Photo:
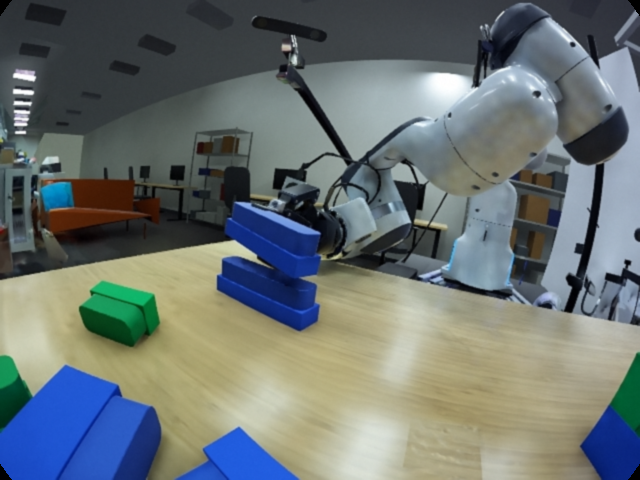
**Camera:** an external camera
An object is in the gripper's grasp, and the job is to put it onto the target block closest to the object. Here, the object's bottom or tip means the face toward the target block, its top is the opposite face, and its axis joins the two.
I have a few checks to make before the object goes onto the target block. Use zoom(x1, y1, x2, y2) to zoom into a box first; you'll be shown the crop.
zoom(200, 180, 400, 380)
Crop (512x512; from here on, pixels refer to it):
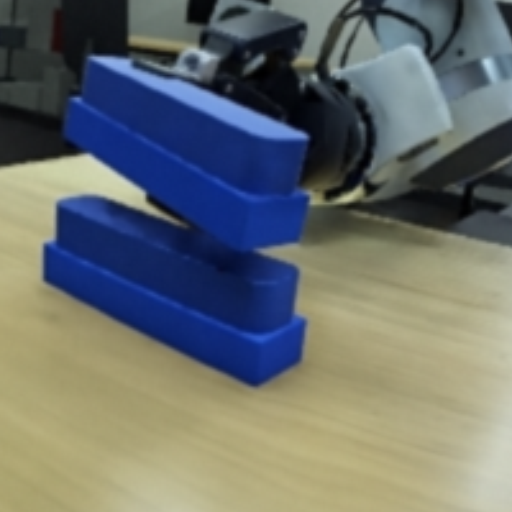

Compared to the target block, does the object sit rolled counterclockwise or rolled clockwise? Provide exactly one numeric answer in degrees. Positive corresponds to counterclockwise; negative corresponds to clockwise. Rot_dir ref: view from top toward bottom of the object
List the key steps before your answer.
Across its bottom, its midline runs from x=135, y=185 to x=194, y=181
Matched to the target block, that would run from x=139, y=187 to x=191, y=179
So it's rolled about 9° clockwise
=> -9

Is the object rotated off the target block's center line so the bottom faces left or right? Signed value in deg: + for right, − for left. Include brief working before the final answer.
Bottom at x=166, y=183
30 mm back along its center line: x=179, y=113
If it were straight, that would be at x=172, y=111
The difference has a component of 7.3 px right
At about 2.46 px/mm, that's 7.3 / 2.46 = 3.0 mm
Its top leans asin(3.0 / 30) = 6° that way, so its bottom points left
=> -6

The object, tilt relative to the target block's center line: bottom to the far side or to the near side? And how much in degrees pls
Far side, 4°
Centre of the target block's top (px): x=165, y=232
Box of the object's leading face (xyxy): [62, 136, 300, 252]
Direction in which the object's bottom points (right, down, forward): [-0.24, 0.94, 0.23]
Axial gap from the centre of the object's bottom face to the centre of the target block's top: 19.2 mm
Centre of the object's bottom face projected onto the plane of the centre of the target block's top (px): x=162, y=227
